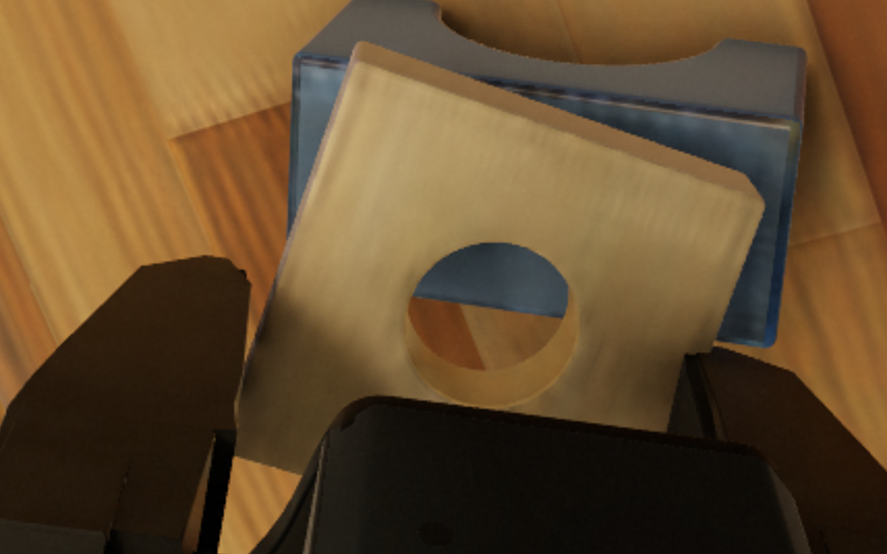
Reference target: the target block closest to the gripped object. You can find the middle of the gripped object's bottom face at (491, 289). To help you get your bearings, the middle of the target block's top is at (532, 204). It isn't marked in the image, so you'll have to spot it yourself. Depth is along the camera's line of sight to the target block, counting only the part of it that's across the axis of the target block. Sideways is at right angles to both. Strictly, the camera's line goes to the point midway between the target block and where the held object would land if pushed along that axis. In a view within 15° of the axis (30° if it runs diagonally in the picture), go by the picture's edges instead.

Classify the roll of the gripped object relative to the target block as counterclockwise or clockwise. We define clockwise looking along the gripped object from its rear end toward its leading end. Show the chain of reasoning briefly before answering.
Across its leading end, its midline runs from (291, 226) to (683, 349)
Matched to the target block, that would run from (280, 279) to (695, 299)
So it's rolled about 15° clockwise
So: clockwise
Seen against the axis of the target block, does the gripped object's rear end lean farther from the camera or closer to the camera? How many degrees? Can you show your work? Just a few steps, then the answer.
Leading end at (491, 289)
10 mm back along its center line: (496, 323)
If it were straight, that would be at (470, 332)
The difference has a component of 17.4 px closer to the camera
At about 8.92 px/mm, that's 17.4 / 8.92 = 2.0 mm
Its rear end leans asin(2.0 / 10) = 12° that way, so its leading end points farther from the camera
So: closer, 12°
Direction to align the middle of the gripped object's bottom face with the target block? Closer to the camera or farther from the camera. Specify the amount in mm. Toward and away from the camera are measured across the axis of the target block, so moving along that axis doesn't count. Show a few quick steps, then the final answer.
Leading end at (491, 289), target block at (532, 204)
Gap along the axis ≈ 22.8 mm
Pushed straight on, it lands at (530, 206)
Its miss has a component of 3.4 px farther from the camera
Scale that way ≈ 7.72 px/mm
Offset = 3.4 / 7.72 = 0.4 mm
So: closer, 0.4 mm
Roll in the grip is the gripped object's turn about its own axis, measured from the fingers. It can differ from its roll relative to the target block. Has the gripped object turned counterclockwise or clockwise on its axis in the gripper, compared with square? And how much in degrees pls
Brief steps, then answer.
Across its leading end, its midline runs from (291, 226) to (683, 349)
Square in the fingers, that would run from (283, 258) to (692, 319)
So it's rolled about 9° clockwise
So: clockwise, 9°
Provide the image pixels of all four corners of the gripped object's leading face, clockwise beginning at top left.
(357, 37), (752, 169), (615, 525), (227, 410)
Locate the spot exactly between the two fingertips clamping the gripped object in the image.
(453, 395)
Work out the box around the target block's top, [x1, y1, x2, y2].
[280, 51, 805, 355]
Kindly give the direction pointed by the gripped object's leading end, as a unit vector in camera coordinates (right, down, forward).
[-0.10, -0.16, 0.98]
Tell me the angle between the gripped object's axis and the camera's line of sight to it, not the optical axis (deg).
20°
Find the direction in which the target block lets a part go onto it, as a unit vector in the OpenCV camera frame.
[0.15, -0.26, 0.95]
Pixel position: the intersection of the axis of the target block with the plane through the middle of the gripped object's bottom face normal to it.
(494, 286)
